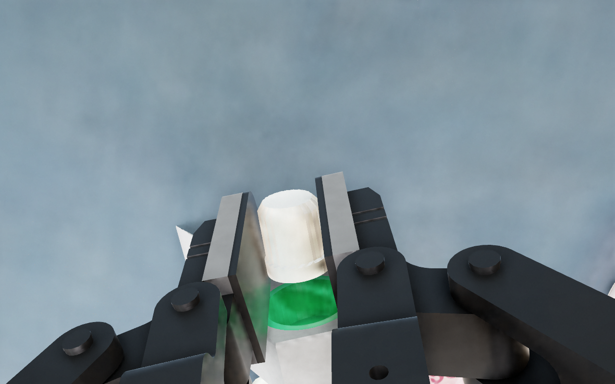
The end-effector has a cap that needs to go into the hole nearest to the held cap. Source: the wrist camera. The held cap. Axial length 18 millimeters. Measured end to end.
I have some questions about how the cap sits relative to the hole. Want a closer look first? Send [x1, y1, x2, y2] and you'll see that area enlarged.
[220, 200, 400, 380]
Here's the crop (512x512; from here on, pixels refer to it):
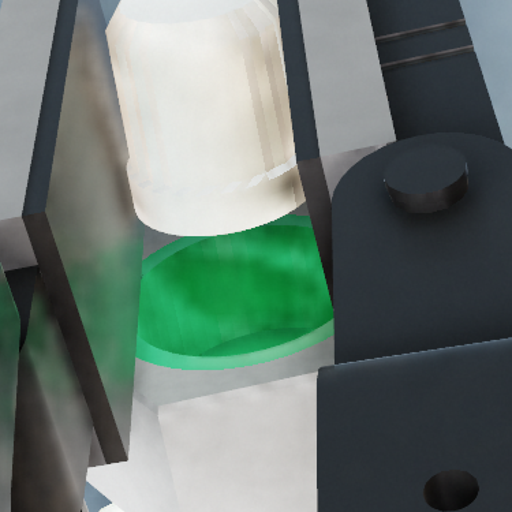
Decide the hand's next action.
Shift the cap 4.2 mm towards the camera. Then guide it straight in.
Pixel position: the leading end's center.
(228, 189)
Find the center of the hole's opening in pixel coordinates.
(245, 287)
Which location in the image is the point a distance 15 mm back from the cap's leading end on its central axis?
(197, 25)
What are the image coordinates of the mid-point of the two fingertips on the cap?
(205, 92)
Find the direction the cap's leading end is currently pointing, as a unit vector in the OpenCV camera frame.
[0.17, 0.93, 0.34]
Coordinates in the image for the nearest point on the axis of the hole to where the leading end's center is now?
(230, 213)
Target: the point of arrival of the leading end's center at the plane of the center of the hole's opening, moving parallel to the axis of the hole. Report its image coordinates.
(243, 261)
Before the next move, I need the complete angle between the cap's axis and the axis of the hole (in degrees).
1°
